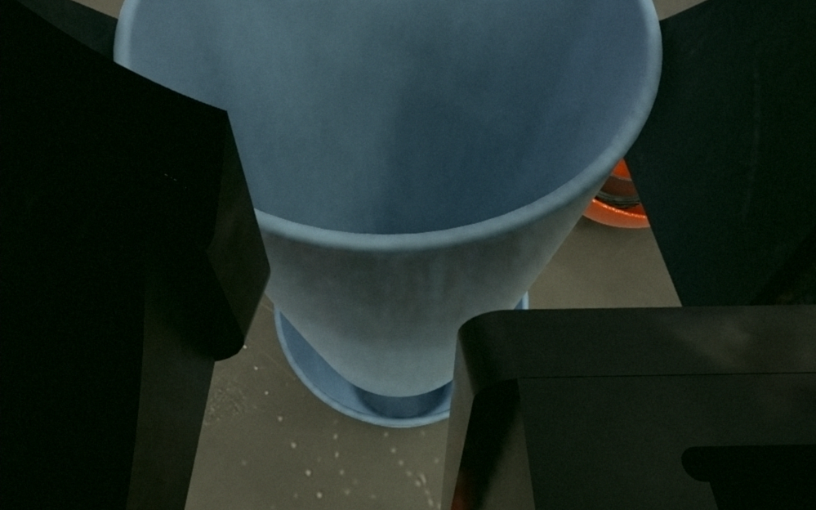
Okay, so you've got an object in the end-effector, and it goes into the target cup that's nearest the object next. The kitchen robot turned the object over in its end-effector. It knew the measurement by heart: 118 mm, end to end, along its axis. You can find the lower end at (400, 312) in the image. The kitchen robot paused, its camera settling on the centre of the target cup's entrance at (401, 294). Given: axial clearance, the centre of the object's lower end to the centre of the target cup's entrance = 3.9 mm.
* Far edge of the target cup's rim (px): (400, 187)
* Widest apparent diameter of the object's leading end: 170 px
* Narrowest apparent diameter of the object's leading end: 158 px
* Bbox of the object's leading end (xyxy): [315, 238, 484, 397]
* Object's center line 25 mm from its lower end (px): (399, 280)
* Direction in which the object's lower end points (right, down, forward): [-0.01, 0.46, 0.89]
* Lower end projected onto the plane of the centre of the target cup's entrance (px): (400, 316)
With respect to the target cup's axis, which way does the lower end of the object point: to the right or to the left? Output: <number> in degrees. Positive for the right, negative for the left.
0
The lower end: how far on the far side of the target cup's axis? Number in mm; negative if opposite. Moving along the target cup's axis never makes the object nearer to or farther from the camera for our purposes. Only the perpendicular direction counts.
-8
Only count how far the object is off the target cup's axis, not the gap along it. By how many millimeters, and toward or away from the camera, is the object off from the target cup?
8 mm toward the camera.
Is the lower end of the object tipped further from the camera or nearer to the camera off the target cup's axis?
Nearer
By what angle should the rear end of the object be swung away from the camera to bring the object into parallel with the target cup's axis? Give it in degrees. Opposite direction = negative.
-5
